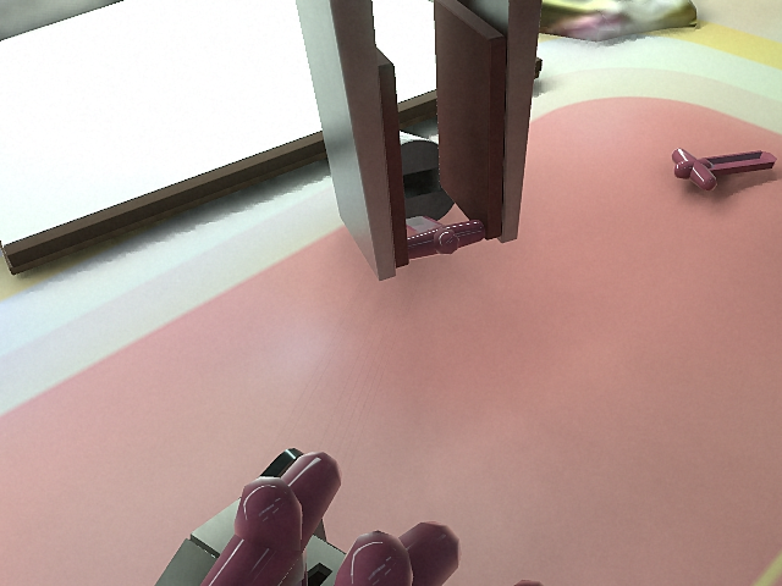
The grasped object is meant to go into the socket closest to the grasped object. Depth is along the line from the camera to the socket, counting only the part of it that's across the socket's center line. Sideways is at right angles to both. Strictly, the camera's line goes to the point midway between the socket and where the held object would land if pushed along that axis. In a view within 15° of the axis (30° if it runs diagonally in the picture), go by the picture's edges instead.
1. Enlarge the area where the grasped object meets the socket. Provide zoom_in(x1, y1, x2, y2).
zoom_in(300, 150, 480, 330)
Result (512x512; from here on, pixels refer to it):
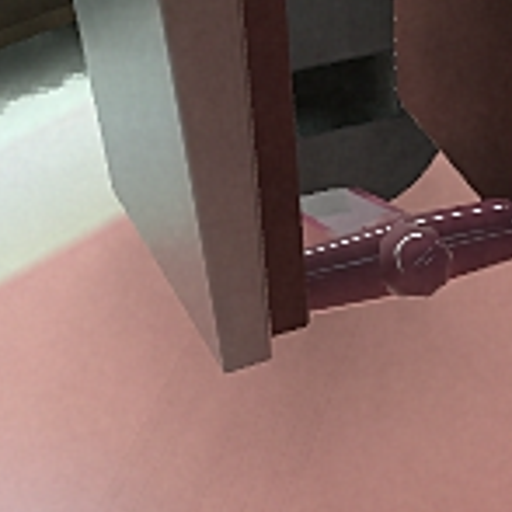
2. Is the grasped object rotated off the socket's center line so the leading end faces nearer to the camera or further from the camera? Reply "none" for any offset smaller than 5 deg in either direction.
none
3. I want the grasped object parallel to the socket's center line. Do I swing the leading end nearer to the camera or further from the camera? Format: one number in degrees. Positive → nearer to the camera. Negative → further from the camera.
+1
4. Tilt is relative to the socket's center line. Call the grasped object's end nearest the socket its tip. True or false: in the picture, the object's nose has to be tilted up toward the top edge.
True
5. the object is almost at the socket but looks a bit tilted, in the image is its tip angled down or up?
its tip is angled down.
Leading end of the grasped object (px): (315, 206)
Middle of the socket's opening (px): (337, 95)
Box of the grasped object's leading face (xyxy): [279, 186, 350, 227]
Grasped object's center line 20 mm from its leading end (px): (382, 244)
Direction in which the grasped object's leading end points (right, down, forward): [-0.22, -0.22, 0.95]
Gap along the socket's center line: 3.2 mm
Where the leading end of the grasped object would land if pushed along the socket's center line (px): (305, 199)
